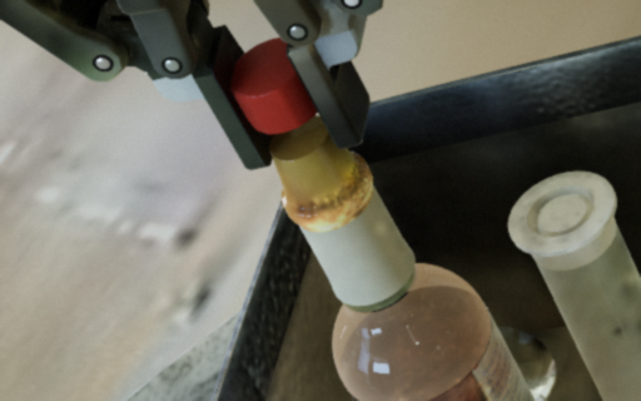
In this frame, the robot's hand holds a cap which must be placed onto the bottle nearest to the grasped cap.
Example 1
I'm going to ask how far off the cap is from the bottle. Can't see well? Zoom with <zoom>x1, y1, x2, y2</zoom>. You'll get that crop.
<zoom>210, 60, 350, 200</zoom>
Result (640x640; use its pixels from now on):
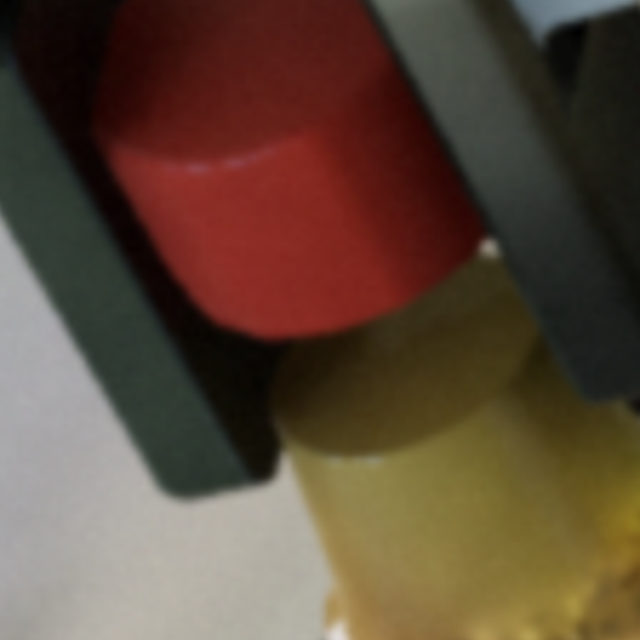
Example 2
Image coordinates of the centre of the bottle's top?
(406, 353)
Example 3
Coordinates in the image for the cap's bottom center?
(358, 202)
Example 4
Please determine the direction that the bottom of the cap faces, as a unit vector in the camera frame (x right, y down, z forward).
[0.39, 0.70, 0.60]
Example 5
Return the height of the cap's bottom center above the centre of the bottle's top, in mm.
10 mm
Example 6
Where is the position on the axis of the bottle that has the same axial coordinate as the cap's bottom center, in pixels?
(343, 238)
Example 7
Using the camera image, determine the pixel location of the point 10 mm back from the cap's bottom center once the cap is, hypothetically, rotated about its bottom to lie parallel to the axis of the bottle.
(293, 82)
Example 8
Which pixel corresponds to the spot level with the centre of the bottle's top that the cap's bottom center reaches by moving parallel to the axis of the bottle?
(421, 317)
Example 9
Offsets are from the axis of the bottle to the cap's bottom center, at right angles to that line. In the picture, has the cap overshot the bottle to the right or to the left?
It has overshot to the right.
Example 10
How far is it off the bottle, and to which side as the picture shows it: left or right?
2 mm to the right
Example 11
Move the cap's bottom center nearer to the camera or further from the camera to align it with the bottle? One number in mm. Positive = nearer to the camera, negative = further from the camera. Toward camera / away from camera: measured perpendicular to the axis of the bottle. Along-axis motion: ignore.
3
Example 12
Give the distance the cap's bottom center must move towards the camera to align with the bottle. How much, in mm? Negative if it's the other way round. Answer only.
3
